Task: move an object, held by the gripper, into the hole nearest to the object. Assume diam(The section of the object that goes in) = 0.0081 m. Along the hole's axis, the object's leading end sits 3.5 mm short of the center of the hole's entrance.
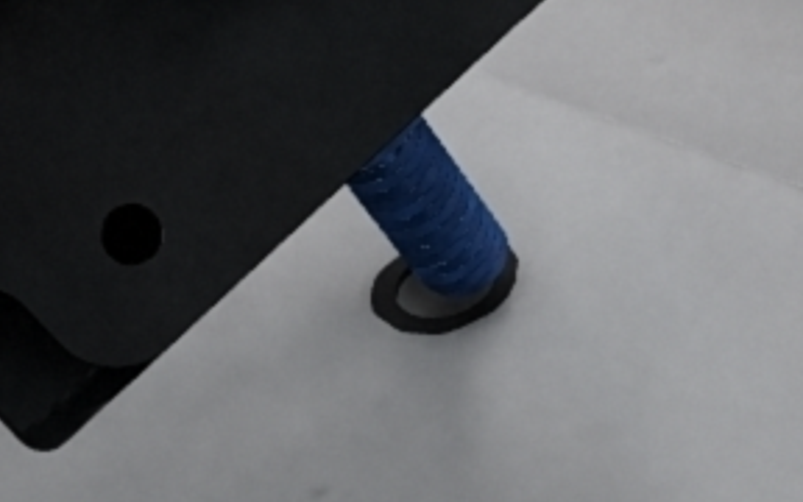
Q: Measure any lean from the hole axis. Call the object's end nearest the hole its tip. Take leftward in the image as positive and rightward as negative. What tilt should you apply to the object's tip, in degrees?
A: 14.5°

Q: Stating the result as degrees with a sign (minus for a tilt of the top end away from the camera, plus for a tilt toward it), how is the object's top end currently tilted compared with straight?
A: +7.9°

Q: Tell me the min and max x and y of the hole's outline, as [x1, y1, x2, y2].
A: [394, 248, 495, 317]

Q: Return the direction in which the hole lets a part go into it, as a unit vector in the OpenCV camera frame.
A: [0.24, 0.73, 0.64]

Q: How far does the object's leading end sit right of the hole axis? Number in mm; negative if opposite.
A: 2

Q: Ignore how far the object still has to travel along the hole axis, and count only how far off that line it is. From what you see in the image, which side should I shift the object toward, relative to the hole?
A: The left

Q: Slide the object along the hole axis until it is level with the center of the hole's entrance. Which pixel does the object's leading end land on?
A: (474, 290)

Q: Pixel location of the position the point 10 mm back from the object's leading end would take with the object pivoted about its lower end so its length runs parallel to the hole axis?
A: (437, 167)

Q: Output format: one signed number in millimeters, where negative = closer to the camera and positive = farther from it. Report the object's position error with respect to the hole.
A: -2

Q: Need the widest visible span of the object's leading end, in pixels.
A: 97

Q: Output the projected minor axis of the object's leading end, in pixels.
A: 68

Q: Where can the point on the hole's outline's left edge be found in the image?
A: (394, 297)

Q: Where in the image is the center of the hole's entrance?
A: (444, 282)

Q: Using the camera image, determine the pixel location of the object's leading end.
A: (465, 259)

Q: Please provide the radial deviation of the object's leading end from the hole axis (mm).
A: 3
